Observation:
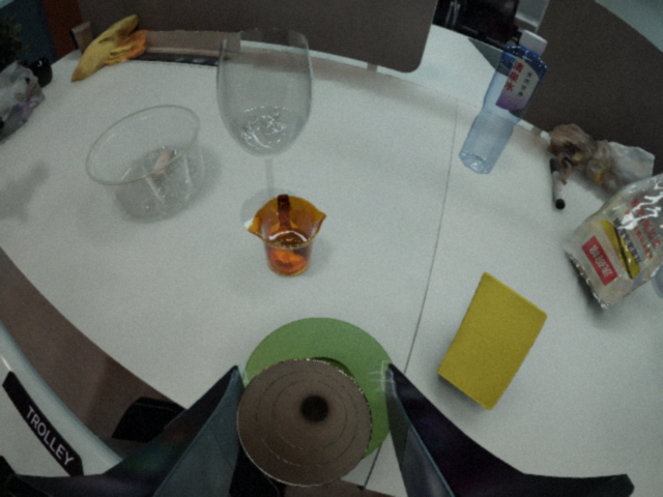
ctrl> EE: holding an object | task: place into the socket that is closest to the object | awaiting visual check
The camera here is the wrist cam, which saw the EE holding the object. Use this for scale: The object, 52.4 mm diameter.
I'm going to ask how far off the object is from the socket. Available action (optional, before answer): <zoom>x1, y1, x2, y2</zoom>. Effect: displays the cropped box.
<zoom>230, 247, 480, 497</zoom>
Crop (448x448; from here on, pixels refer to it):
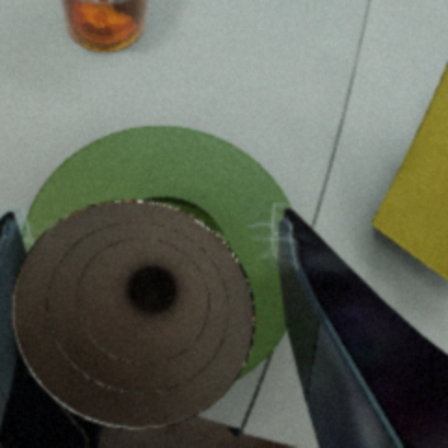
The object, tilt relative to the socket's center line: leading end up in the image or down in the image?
Up
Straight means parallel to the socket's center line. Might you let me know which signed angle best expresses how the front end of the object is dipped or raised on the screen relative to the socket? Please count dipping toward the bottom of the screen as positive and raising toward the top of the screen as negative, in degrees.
-10°
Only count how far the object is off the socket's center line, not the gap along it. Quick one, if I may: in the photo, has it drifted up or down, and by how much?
Down, 4 mm
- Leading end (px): (166, 267)
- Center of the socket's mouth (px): (164, 258)
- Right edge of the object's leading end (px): (233, 268)
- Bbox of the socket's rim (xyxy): [97, 196, 228, 322]
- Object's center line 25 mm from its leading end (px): (163, 272)
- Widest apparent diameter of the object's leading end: 133 px
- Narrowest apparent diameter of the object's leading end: 127 px
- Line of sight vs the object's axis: 5°
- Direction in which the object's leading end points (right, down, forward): [0.02, 0.39, 0.92]
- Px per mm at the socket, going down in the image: 2.4
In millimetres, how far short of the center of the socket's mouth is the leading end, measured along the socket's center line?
Hard to tell when looking along the axis: about 4 to 28 mm. A look from the side would settle it.
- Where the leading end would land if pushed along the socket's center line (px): (165, 269)
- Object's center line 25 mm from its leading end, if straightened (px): (171, 260)
